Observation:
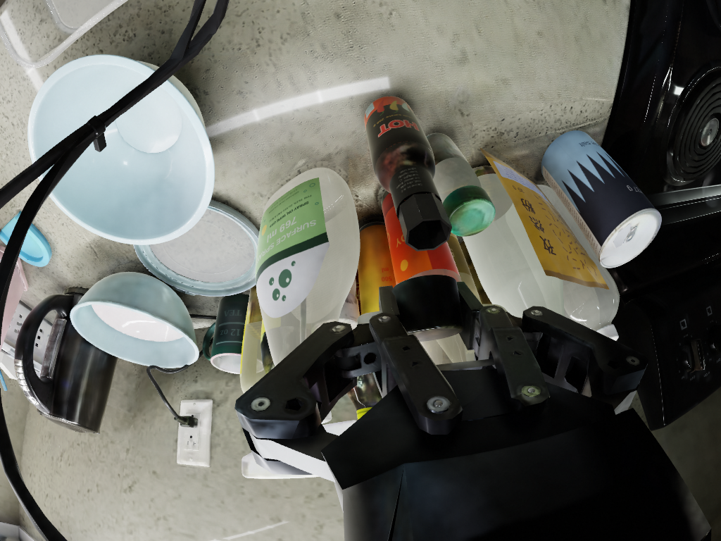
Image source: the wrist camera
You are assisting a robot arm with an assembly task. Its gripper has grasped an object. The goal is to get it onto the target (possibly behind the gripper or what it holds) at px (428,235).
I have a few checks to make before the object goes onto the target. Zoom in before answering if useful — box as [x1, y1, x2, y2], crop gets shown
[310, 160, 520, 370]
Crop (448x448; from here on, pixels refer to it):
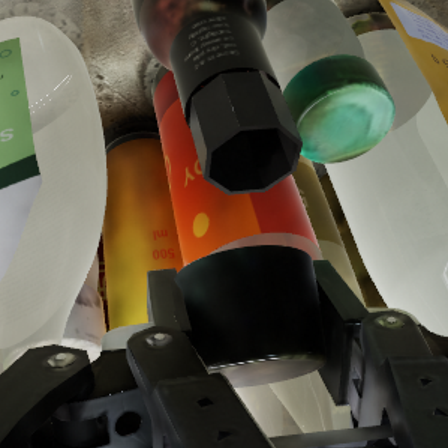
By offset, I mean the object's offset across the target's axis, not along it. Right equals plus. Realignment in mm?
10.4 mm
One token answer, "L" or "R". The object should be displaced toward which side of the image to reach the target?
R
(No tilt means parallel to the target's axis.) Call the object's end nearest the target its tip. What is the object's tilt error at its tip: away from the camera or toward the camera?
The tip is off by 13° toward the camera.
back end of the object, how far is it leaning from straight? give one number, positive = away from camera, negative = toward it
+13°
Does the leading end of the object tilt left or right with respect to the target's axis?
Right
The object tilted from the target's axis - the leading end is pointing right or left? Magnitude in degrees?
7° right
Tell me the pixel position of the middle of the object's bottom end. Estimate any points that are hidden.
[243, 271]
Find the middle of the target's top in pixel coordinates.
[253, 161]
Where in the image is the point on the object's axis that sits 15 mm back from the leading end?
[251, 331]
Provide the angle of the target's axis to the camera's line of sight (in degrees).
49
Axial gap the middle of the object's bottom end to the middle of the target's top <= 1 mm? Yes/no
No
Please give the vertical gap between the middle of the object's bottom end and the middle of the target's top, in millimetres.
33.6
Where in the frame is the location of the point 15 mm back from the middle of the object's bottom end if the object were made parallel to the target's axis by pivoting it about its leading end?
[256, 325]
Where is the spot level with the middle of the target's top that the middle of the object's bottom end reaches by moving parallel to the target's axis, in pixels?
[215, 169]
